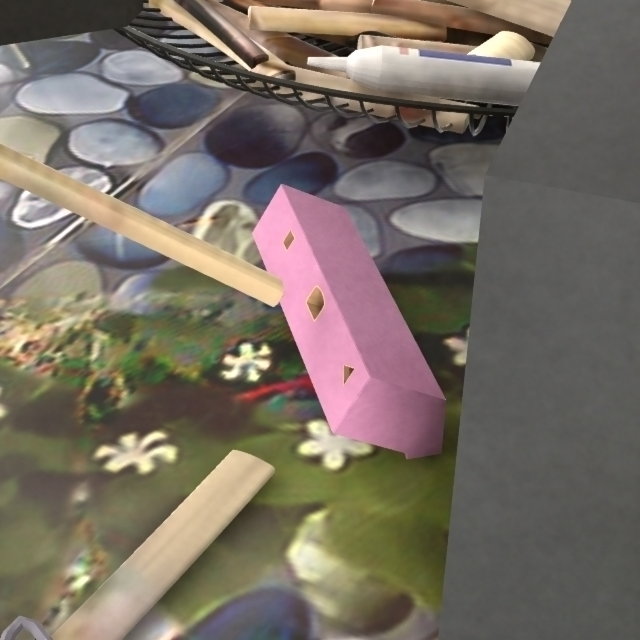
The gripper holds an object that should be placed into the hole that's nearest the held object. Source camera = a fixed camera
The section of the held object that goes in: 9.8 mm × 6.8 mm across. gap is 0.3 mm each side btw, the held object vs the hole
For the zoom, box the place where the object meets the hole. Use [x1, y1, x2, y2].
[130, 180, 330, 380]
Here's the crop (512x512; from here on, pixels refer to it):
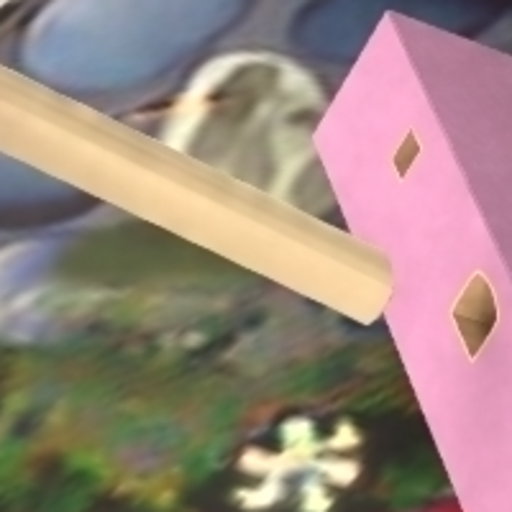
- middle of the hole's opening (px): (476, 312)
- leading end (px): (381, 286)
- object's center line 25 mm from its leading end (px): (208, 205)
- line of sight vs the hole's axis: 61 deg
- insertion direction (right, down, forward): [0.83, 0.27, 0.48]
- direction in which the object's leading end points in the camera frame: [0.81, 0.38, 0.44]
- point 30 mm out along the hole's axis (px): (267, 244)
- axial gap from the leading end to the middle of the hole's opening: 12.6 mm
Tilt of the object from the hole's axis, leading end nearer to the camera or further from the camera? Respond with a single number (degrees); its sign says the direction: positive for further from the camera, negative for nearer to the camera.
-3
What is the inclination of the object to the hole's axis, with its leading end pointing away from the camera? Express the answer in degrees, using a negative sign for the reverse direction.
-3
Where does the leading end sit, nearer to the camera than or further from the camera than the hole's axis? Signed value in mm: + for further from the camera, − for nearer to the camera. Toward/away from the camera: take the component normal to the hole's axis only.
2.1
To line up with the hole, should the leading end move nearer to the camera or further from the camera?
nearer
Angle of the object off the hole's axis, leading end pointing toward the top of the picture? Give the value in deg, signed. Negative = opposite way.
-7
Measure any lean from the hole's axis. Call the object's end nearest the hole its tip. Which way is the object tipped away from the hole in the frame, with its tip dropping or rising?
dropping
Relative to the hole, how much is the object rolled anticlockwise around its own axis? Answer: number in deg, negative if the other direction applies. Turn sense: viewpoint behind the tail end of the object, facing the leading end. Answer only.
0
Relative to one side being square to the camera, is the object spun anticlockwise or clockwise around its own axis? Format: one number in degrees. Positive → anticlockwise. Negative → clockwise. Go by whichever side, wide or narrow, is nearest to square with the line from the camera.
-25
